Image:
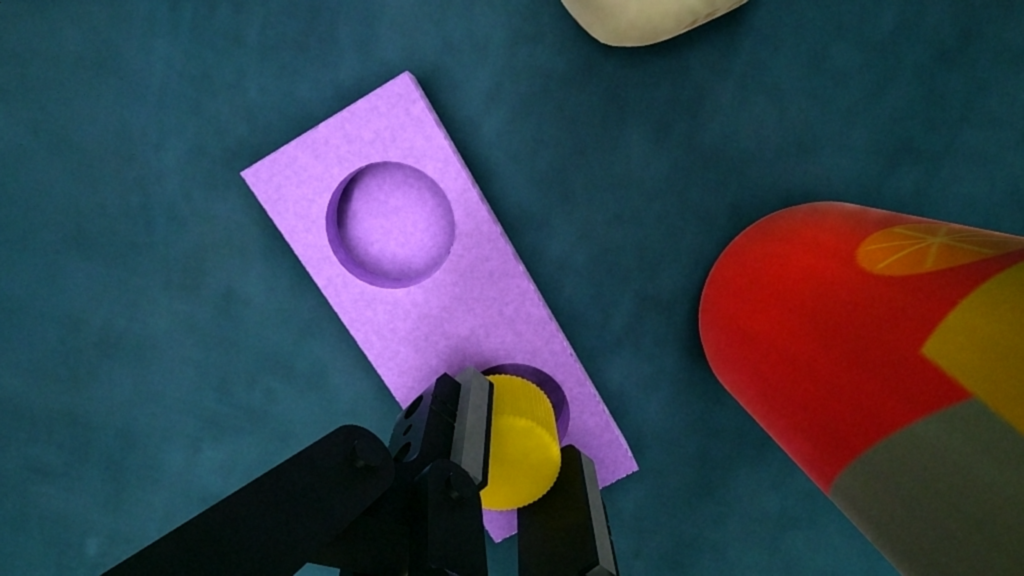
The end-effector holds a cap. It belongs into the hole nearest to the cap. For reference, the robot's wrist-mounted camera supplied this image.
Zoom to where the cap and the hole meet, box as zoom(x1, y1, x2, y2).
zoom(350, 260, 620, 530)
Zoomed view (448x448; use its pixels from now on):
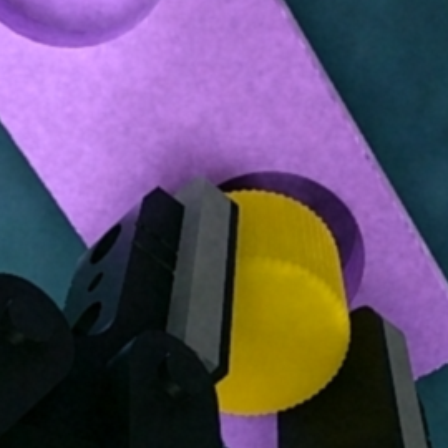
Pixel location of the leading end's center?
(248, 265)
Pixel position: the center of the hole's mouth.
(268, 261)
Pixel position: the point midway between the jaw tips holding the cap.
(258, 316)
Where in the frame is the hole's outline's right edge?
(365, 253)
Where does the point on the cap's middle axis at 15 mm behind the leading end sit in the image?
(251, 327)
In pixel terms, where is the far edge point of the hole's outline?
(274, 347)
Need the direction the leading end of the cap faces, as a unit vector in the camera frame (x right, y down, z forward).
[-0.04, -0.40, 0.91]
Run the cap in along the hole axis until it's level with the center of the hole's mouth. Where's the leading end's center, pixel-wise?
(248, 256)
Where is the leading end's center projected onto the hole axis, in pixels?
(269, 270)
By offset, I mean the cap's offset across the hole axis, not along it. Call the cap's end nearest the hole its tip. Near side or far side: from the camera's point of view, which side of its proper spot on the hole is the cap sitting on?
Near side
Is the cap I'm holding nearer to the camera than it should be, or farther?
It's nearer than it should be.
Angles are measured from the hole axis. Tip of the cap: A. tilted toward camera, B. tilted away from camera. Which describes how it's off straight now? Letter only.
A
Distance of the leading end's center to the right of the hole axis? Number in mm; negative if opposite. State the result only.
-3
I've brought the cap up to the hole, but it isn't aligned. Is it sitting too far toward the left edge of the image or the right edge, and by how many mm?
The left edge, 3 mm
